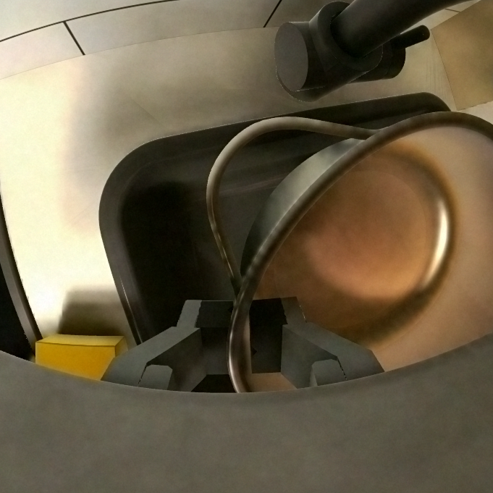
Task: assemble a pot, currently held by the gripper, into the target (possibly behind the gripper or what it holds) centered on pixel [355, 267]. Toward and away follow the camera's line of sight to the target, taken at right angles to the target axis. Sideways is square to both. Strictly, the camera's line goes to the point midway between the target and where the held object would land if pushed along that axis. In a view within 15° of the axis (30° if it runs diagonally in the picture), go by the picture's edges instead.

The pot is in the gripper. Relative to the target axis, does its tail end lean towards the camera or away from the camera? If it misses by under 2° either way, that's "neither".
towards
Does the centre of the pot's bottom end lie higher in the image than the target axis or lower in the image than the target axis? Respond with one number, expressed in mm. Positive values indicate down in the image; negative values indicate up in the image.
-5.4
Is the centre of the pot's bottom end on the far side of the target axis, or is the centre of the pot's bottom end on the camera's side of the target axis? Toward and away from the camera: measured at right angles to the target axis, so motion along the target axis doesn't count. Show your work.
Leading end at (358, 256), target at (355, 267)
Gap along the axis ≈ 26.4 mm
Pushed straight in, it lands at (329, 246)
Its miss has a component of 32.2 px towards the camera
Scale that way ≈ 1.46 px/mm
Offset = 32.2 / 1.46 = 22.1 mm
Answer: camera's side
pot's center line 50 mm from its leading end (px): (424, 314)
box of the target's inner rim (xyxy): [104, 100, 470, 434]
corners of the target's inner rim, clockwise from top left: (104, 170), (448, 100), (470, 298), (194, 434)
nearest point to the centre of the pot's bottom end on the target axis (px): (385, 278)
